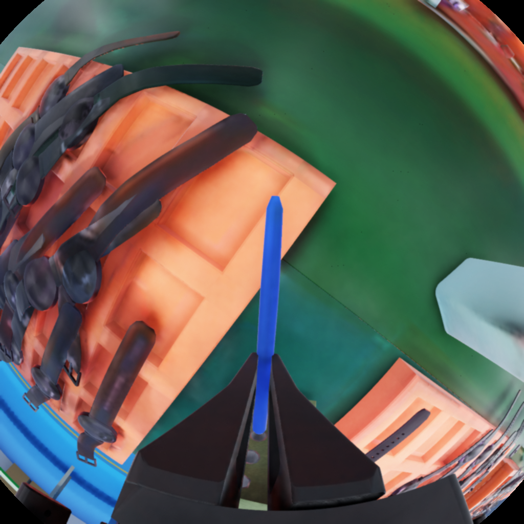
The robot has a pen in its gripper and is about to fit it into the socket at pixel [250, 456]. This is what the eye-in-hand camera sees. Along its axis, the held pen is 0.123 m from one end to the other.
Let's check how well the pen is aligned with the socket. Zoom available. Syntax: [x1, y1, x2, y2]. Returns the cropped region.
[200, 390, 300, 490]
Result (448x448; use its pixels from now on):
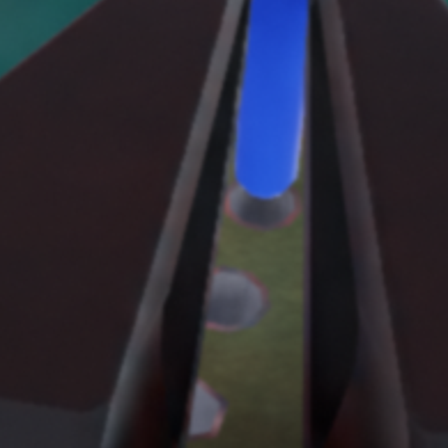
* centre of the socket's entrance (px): (225, 298)
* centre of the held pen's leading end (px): (264, 183)
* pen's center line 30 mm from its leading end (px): (278, 18)
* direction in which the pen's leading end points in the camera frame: [-0.06, 0.99, 0.15]

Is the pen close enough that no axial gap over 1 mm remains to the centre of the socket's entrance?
no
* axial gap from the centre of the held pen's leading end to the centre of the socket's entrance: 15.2 mm
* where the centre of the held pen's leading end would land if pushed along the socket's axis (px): (256, 250)

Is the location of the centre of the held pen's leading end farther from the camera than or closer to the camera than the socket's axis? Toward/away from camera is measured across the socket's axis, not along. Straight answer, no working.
farther

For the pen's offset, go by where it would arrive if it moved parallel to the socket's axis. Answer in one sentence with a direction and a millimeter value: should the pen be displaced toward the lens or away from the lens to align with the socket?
It should be displaced 9.2 mm toward the lens.

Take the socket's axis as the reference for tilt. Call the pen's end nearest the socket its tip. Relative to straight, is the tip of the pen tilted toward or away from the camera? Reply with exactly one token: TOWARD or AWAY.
AWAY

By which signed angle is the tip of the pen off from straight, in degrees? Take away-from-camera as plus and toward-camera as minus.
+2°

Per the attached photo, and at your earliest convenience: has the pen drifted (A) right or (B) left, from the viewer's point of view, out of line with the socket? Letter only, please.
A

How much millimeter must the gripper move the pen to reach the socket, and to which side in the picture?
3.4 mm to the left
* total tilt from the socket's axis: 2°
